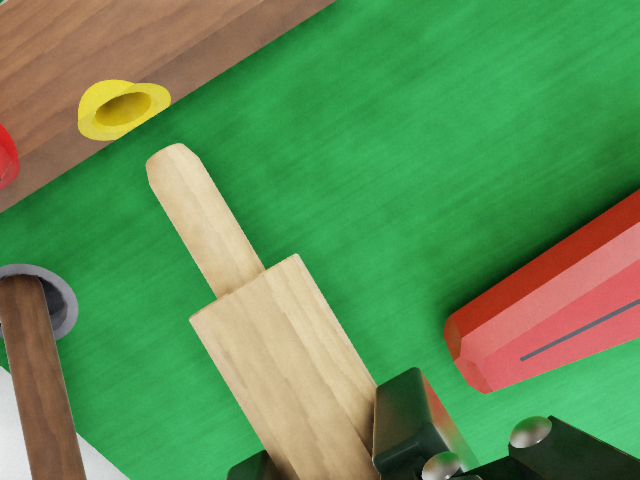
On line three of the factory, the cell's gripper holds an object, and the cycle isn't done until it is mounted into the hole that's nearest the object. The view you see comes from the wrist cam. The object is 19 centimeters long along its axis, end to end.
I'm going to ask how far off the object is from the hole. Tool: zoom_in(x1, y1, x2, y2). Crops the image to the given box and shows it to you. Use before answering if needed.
zoom_in(0, 0, 360, 360)
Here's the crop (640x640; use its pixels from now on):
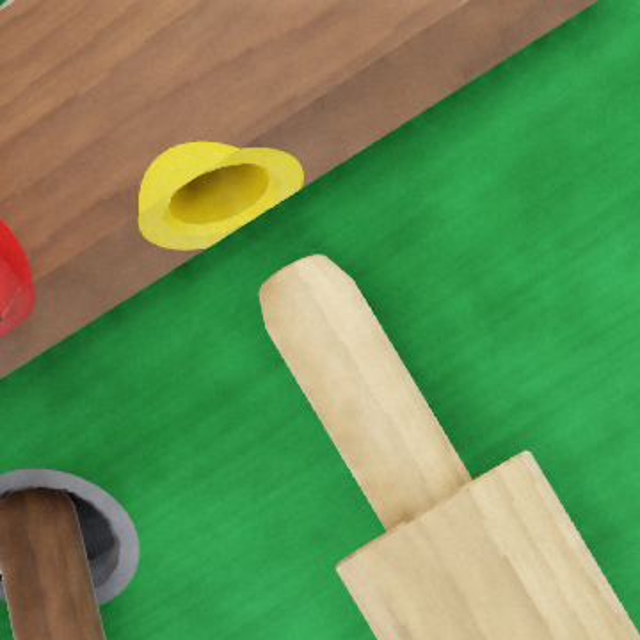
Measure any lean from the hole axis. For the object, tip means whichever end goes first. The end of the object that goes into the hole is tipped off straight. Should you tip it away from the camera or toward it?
away
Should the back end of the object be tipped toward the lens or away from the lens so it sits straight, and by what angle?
Toward the lens, 12°
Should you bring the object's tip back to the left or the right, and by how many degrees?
The right, 6°
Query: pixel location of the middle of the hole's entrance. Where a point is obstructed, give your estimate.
(222, 200)
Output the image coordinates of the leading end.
(291, 272)
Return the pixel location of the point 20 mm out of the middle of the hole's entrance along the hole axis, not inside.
(316, 410)
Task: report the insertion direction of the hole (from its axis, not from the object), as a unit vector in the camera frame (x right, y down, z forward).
[-0.43, -0.87, 0.24]
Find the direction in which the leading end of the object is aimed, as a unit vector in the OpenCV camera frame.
[-0.51, -0.86, 0.01]
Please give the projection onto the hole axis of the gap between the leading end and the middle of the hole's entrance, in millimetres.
9
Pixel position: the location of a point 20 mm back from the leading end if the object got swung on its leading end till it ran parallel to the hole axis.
(390, 491)
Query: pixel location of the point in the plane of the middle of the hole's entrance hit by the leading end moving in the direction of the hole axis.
(251, 185)
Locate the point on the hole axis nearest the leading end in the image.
(261, 287)
